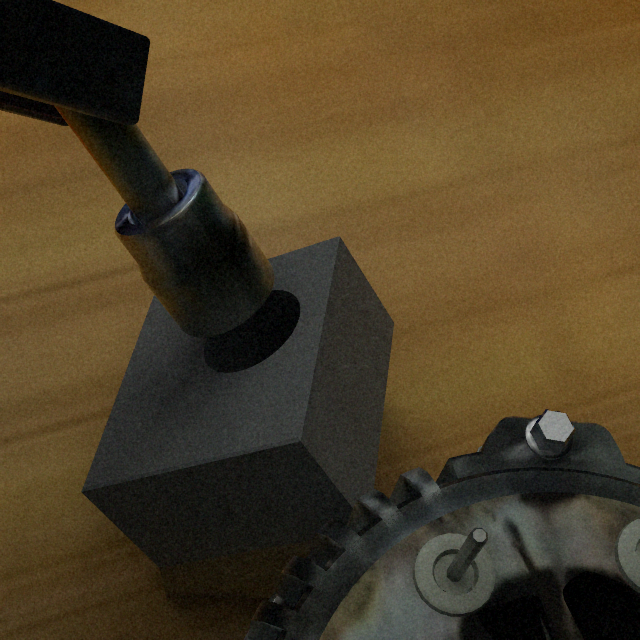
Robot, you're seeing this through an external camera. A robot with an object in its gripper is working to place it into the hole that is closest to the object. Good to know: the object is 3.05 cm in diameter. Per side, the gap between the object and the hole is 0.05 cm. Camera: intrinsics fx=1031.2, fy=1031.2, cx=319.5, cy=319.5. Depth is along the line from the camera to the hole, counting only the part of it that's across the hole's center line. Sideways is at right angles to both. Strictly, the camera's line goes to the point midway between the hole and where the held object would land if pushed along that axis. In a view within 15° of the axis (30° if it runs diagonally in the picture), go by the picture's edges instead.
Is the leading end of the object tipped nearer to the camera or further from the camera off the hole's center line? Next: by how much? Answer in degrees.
1° nearer
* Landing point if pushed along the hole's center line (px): [249, 327]
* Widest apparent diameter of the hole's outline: 111 px
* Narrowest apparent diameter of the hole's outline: 61 px
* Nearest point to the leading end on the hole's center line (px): [230, 301]
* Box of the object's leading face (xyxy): [180, 260, 275, 339]
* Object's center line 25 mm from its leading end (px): [180, 232]
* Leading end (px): [227, 298]
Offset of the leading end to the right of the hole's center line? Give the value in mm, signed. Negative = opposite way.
0.0
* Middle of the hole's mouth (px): [251, 330]
